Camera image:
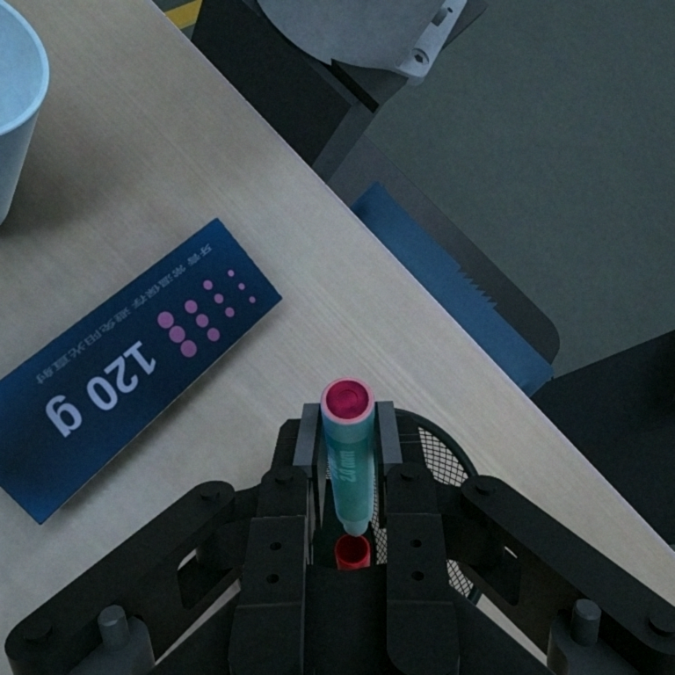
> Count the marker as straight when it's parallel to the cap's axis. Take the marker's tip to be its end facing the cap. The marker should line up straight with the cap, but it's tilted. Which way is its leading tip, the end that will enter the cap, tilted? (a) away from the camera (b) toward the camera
a
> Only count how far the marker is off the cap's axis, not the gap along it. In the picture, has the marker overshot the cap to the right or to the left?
It has overshot to the right.
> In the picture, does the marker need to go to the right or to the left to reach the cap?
It needs to go to the left.
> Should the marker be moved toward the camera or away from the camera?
toward the camera
